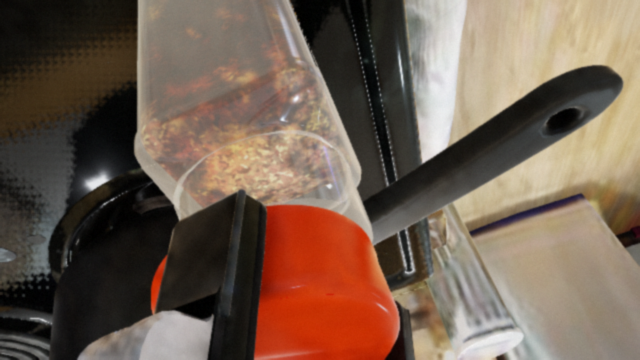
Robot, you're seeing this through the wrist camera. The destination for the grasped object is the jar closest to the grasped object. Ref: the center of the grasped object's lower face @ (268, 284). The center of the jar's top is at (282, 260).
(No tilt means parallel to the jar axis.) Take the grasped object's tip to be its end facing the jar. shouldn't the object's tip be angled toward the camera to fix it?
yes
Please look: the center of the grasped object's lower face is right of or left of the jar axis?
left
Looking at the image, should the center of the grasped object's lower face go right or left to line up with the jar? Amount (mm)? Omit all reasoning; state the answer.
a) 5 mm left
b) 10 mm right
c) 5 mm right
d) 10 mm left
c
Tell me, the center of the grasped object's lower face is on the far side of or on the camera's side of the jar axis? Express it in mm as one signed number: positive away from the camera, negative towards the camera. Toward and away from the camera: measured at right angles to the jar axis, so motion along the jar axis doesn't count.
0
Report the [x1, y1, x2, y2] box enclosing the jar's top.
[184, 199, 373, 307]
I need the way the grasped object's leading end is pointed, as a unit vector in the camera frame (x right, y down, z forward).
[-0.25, -0.64, 0.73]
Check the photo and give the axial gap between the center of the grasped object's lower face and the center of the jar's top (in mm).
6 mm
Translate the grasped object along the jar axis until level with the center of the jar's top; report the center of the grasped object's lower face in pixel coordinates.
(265, 264)
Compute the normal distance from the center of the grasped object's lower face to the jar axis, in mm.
5 mm
